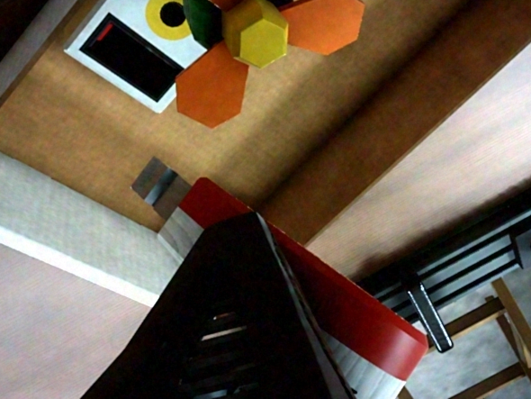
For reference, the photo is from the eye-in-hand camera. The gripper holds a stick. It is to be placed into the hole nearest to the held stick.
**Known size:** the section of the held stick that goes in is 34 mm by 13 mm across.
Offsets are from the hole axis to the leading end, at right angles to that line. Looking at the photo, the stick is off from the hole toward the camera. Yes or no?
No

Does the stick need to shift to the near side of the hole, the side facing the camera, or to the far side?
near

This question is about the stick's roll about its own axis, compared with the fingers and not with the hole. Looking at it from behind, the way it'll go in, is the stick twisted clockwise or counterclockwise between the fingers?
counterclockwise

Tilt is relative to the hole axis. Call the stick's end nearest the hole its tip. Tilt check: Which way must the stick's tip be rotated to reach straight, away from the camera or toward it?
The tip must be rotated 10.0° toward the camera.

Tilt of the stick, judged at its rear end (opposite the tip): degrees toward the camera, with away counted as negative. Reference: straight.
10.0°

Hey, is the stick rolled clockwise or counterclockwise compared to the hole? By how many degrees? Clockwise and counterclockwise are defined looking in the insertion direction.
clockwise, 4.4°

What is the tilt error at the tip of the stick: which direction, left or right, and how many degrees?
Left, 19.3°

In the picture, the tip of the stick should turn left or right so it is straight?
right

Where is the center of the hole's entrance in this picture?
(134, 60)

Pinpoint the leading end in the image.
(175, 193)

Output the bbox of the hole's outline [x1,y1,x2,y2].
[84, 18, 180, 98]

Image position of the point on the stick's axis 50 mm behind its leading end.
(249, 255)

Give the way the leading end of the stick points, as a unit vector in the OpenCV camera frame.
[-0.57, -0.34, 0.75]

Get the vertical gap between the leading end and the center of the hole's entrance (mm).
86.2 mm

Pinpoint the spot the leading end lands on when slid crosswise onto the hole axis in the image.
(151, 164)

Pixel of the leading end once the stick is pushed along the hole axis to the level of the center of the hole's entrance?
(153, 85)
